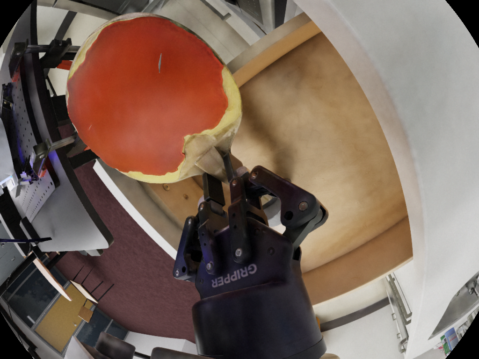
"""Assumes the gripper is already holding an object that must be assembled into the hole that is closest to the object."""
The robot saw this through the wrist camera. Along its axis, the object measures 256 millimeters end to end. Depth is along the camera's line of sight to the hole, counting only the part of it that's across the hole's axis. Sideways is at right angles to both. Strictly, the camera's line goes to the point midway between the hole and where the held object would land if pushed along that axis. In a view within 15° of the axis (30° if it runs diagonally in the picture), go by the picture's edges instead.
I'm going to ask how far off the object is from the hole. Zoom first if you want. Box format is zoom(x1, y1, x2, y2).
zoom(190, 110, 300, 220)
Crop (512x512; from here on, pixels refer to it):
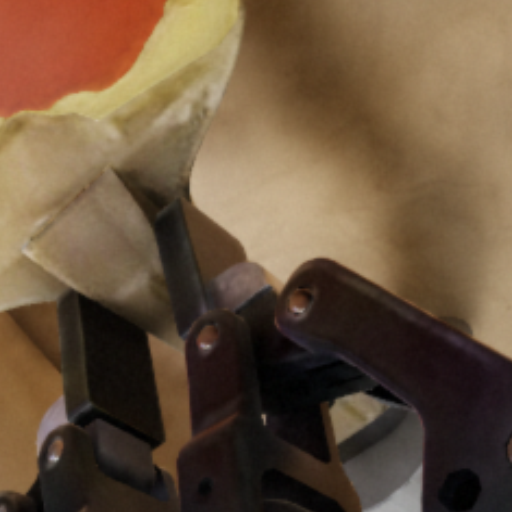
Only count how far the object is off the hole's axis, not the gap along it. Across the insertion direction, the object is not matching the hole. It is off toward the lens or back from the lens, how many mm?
Toward the lens, 1.6 mm.
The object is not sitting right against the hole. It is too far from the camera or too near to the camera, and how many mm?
Too near to the camera, by 1.6 mm.
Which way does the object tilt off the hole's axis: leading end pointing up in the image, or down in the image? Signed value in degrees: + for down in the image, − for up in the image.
0.6
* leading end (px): (348, 400)
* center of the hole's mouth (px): (350, 411)
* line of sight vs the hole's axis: 43.1°
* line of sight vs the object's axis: 44.3°
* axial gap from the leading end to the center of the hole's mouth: 5.1 mm
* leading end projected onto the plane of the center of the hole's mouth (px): (358, 408)
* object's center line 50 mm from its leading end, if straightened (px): (230, 316)
